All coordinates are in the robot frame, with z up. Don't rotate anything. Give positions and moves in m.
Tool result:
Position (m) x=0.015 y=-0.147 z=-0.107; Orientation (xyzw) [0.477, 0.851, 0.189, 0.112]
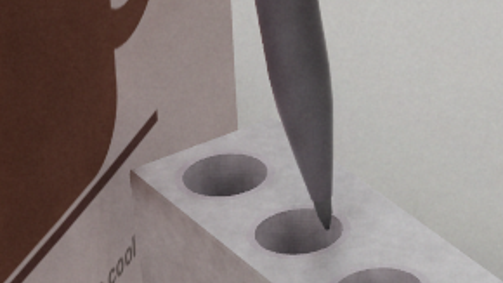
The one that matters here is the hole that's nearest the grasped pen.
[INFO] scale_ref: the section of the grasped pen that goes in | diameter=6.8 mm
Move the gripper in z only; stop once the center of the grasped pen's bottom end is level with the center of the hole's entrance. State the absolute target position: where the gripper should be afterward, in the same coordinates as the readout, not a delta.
x=0.015 y=-0.147 z=-0.107
